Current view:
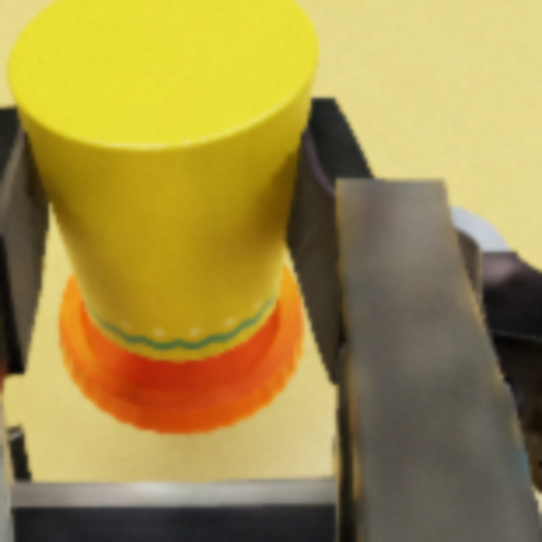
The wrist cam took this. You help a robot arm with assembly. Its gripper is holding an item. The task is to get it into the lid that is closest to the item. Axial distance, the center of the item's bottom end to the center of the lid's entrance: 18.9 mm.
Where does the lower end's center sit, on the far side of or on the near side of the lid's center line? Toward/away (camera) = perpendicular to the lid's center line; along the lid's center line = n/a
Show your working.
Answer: Lower end at [179, 281], lid at [179, 305]
Gap along the axis ≈ 18.9 mm
Pushed straight in, it lands at [182, 342]
Its miss has a component of 36.8 px to the near side
Scale that way ≈ 4.21 px/mm
Offset = 36.8 / 4.21 = 8.7 mm
Final answer: Near side

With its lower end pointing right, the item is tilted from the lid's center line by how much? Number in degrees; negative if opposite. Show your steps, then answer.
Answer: Lower end at [179, 281]
30 mm back along its center line: [168, 152]
If it were straight, that would be at [174, 158]
The difference has a component of 5.2 px left
At about 6.69 px/mm, that's 5.2 / 6.69 = 0.8 mm
Its tail end leans asin(0.8 / 30) = 2° that way, so its lower end points right
Final answer: 2

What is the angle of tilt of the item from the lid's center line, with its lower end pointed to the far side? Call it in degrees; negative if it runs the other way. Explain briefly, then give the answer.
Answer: Lower end at [179, 281]
30 mm back along its center line: [168, 152]
If it were straight, that would be at [174, 158]
The difference has a component of 6.9 px to the far side
At about 4.65 px/mm, that's 6.9 / 4.65 = 1.5 mm
Its tail end leans asin(1.5 / 30) = 3° that way, so its lower end points to the near side
Final answer: -3

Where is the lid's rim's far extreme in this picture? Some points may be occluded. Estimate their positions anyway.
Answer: [175, 230]

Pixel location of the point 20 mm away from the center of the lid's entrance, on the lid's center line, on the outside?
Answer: [175, 239]

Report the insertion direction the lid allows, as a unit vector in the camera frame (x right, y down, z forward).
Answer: [0.09, 0.64, 0.76]

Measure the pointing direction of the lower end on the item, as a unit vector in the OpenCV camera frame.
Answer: [0.12, 0.68, 0.73]

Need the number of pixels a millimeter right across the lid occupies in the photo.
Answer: 5.1

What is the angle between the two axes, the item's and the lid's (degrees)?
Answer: 3 degrees
